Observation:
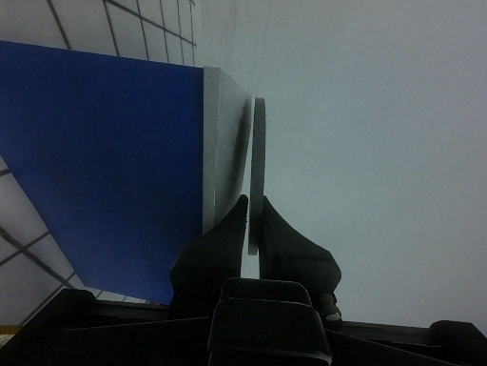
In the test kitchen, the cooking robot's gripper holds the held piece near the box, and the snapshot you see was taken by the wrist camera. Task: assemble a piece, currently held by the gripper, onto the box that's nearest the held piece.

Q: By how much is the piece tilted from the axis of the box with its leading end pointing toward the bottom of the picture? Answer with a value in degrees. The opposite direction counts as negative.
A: 7.4
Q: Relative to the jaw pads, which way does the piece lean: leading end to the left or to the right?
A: left
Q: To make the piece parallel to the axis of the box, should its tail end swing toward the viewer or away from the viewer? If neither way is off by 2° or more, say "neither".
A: neither
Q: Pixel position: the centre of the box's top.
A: x=237, y=182
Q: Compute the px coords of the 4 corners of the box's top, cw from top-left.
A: x=220, y=65, x=255, y=98, x=240, y=201, x=208, y=321
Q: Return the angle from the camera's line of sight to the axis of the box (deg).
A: 84.7°
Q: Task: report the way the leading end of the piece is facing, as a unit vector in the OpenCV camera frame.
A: [-1.00, -0.05, 0.04]
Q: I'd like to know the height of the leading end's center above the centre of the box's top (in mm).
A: 14 mm
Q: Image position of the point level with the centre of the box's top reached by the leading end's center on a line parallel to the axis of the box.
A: x=238, y=175
